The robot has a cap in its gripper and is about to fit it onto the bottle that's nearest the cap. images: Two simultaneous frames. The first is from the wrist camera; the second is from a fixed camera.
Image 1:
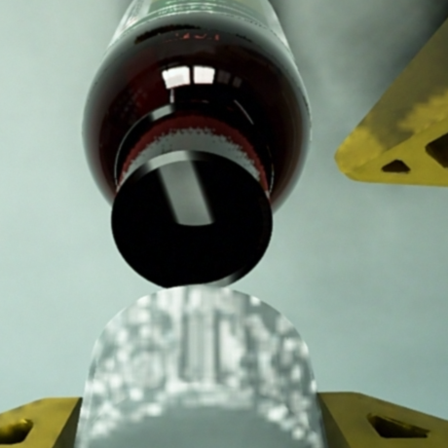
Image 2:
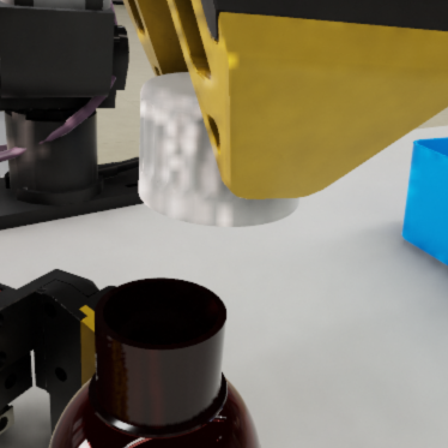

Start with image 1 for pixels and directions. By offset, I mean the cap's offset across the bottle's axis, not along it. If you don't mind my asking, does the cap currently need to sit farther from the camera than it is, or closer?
closer
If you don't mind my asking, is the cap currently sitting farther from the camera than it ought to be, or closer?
farther
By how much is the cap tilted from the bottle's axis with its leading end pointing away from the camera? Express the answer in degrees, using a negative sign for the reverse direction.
0.3
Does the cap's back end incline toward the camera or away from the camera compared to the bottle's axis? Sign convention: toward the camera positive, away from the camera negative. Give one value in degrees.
0.3
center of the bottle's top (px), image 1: (191, 225)
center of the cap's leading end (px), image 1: (200, 378)
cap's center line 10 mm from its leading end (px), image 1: (200, 434)
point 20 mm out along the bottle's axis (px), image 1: (187, 297)
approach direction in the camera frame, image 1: [0.06, -0.42, 0.91]
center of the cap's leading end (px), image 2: (219, 194)
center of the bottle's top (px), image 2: (161, 310)
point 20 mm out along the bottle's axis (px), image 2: (164, 216)
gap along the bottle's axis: 23.5 mm
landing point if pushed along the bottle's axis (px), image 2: (211, 301)
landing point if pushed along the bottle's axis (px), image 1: (201, 281)
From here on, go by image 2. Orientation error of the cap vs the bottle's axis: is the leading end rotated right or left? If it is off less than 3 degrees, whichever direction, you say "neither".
neither
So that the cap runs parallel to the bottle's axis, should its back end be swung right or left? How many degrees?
right, 0.5 degrees
